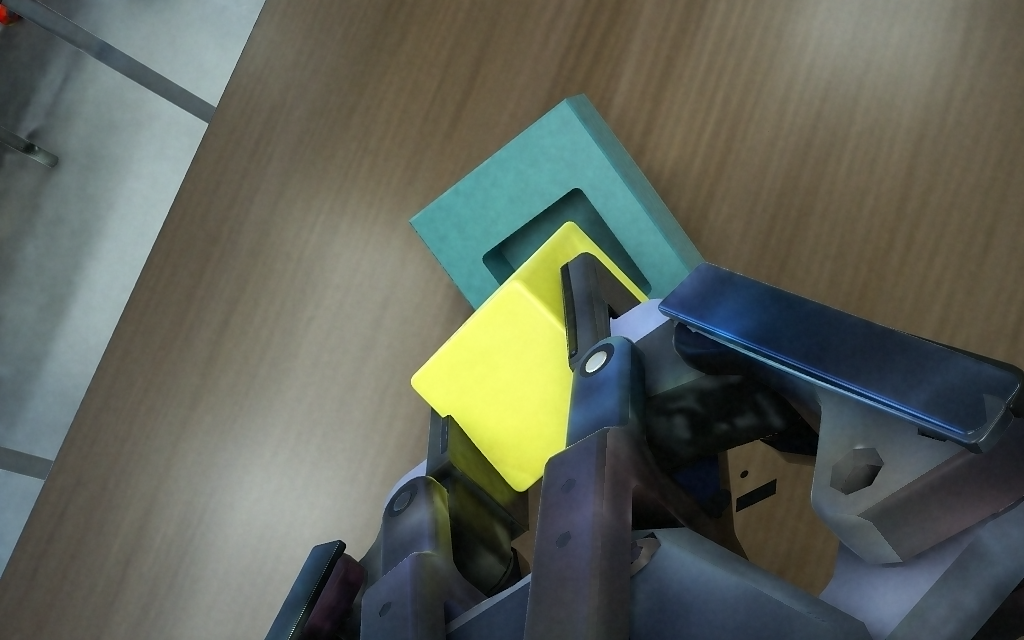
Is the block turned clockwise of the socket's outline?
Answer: No.
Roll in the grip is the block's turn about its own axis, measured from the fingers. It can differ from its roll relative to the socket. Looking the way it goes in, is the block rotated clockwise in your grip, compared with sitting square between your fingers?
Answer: No
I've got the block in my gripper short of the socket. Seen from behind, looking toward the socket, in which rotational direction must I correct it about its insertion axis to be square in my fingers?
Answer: Clockwise
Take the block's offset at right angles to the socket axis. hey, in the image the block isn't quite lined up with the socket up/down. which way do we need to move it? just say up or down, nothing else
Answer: up
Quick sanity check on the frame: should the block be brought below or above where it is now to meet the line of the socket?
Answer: Above
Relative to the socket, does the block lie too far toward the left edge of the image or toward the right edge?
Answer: It lies too far toward the right edge.
